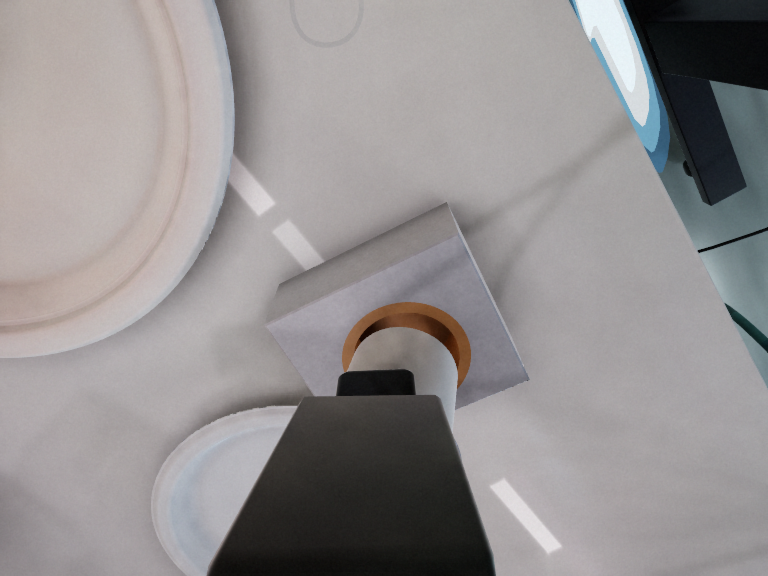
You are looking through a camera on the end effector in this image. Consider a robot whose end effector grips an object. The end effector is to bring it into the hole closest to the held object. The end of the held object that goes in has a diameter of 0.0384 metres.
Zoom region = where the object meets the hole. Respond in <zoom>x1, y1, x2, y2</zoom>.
<zoom>300, 210, 530, 440</zoom>
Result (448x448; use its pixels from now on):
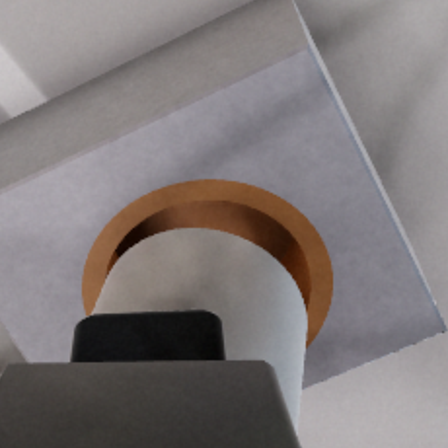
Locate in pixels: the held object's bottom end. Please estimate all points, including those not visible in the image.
(203, 315)
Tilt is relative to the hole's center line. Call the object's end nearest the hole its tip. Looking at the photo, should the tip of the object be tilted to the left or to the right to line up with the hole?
To the left.
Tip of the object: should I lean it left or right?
Left.
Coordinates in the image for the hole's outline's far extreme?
(214, 374)
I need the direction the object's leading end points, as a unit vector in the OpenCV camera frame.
[0.18, -0.43, 0.88]
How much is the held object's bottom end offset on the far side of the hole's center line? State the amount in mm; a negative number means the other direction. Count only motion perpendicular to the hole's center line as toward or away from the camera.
-7.7
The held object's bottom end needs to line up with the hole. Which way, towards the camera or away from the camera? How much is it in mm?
7.7 mm away
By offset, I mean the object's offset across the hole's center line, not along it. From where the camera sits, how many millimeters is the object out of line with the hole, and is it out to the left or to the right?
1.2 mm, to the left
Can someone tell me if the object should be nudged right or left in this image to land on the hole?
It should be nudged right.
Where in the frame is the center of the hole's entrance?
(207, 290)
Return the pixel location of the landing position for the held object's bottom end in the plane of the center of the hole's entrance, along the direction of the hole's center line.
(199, 259)
